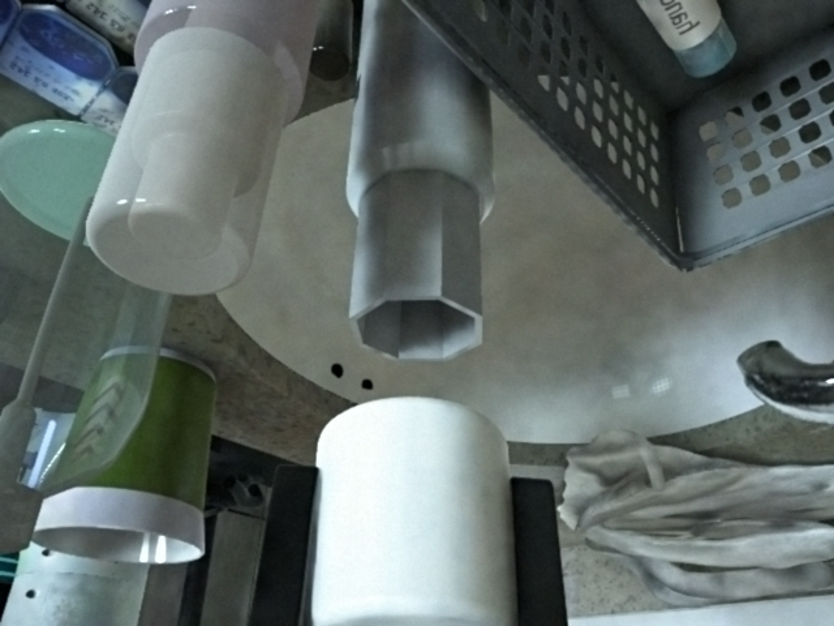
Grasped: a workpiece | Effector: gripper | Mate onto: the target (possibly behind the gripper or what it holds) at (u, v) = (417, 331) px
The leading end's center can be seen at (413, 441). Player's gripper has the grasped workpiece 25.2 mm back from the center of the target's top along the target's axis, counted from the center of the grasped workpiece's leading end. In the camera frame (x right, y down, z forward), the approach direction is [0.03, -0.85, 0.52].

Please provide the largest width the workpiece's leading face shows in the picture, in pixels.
185 px
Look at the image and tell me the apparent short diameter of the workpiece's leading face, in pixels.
89 px
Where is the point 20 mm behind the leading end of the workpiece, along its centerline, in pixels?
(410, 550)
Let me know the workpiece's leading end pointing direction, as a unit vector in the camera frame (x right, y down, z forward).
[0.02, -0.78, 0.63]
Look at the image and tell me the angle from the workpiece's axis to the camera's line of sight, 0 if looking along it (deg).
61.8 deg
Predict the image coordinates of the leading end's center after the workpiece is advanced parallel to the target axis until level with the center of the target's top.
(416, 323)
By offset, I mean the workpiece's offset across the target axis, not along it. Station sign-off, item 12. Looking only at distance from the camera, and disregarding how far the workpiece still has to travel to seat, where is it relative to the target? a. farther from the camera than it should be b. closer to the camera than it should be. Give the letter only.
b
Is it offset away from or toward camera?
Toward
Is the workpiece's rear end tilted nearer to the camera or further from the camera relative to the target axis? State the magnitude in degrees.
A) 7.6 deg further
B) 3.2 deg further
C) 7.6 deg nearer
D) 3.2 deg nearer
C
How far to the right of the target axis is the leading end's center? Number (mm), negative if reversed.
-0.1
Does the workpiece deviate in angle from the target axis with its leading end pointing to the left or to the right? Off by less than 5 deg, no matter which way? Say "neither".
neither
